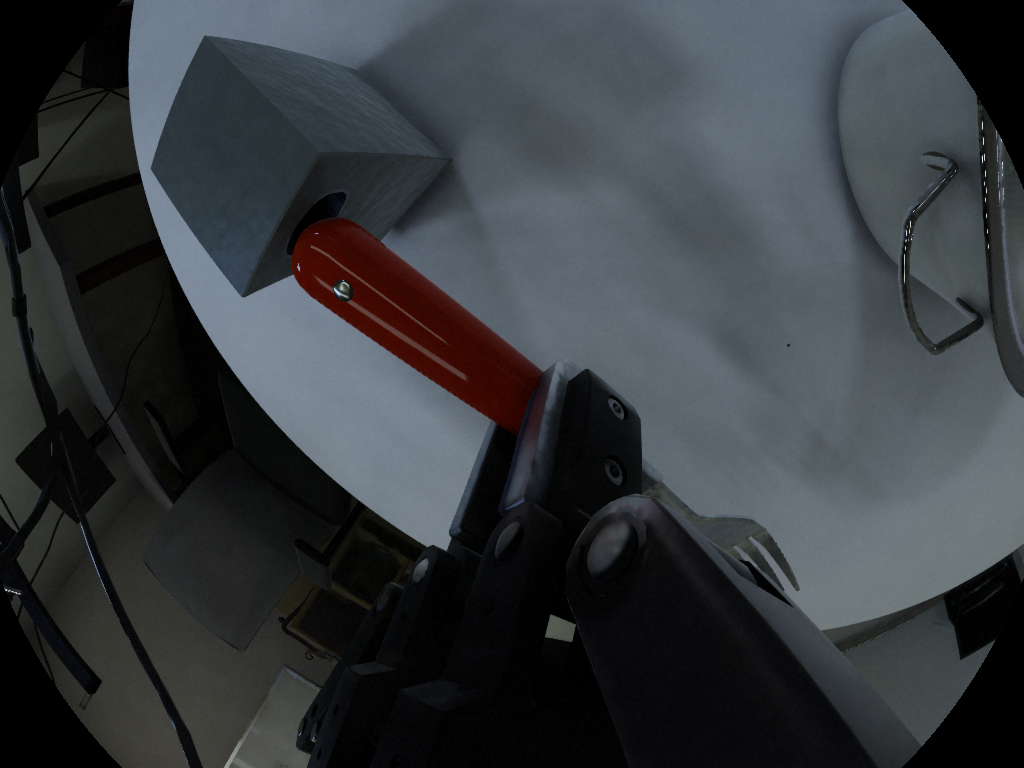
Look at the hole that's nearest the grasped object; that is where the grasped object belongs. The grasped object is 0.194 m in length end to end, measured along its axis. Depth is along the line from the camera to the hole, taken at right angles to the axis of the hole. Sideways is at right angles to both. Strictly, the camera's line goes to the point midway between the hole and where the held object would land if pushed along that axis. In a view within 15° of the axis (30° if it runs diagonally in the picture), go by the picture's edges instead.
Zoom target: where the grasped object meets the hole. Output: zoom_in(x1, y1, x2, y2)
zoom_in(150, 100, 530, 480)
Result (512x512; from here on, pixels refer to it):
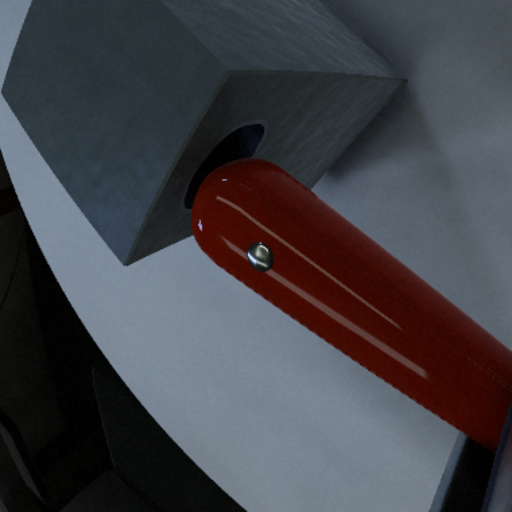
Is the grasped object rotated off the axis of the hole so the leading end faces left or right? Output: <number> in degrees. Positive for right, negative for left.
-11
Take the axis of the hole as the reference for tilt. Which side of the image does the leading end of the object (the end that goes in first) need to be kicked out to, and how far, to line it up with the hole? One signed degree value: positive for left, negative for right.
-11°
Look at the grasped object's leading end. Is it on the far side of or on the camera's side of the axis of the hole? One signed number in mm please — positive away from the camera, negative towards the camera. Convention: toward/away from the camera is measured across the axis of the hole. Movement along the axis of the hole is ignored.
-6.4
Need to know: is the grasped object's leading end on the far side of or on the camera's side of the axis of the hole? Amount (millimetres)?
camera's side, 6.4 mm
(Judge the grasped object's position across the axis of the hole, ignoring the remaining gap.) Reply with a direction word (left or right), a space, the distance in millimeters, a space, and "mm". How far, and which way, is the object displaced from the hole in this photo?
left 4.2 mm
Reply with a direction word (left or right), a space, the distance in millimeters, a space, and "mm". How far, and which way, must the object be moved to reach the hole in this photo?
right 4.2 mm
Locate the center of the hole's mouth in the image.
[223, 167]
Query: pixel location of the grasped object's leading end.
[205, 186]
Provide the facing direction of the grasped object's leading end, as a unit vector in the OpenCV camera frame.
[-0.78, -0.57, -0.26]
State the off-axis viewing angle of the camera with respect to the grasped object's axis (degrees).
66°
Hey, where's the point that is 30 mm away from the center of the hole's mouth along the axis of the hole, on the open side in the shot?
[334, 288]
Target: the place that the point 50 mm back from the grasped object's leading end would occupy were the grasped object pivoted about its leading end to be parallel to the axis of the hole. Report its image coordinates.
[414, 409]
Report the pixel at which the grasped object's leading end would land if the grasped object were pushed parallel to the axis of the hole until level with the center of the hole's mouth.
[194, 173]
